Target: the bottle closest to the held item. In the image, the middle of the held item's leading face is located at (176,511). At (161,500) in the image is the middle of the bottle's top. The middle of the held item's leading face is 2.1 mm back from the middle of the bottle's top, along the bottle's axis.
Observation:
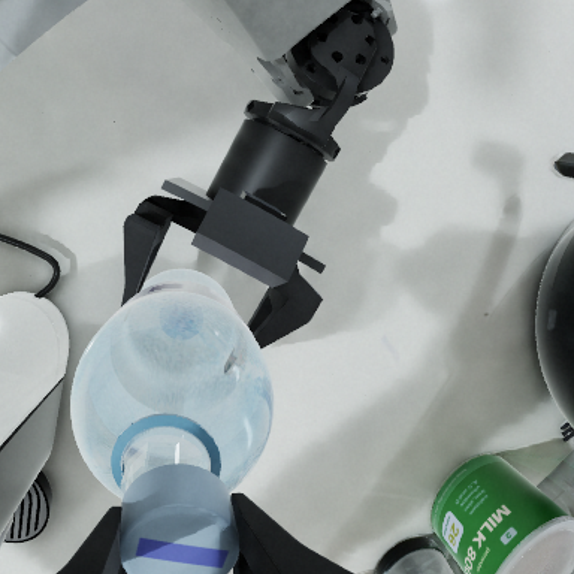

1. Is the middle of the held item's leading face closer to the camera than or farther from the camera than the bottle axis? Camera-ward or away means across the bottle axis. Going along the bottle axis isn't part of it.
farther

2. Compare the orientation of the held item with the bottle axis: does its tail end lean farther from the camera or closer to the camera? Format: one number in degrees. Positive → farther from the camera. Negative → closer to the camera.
+2

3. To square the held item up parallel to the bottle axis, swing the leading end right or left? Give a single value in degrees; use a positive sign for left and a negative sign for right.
-4

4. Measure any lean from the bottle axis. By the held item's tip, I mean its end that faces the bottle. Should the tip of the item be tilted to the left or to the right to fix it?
The tip should be tilted to the right.

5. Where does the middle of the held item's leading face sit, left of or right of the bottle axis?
right

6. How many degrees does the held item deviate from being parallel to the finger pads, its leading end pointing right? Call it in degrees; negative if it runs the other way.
0

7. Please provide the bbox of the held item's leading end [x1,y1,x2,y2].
[121, 463, 231, 552]

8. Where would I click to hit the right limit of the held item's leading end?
(231,512)

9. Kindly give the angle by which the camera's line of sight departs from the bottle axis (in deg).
33

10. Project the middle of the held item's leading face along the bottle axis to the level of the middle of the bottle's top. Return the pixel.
(177,506)
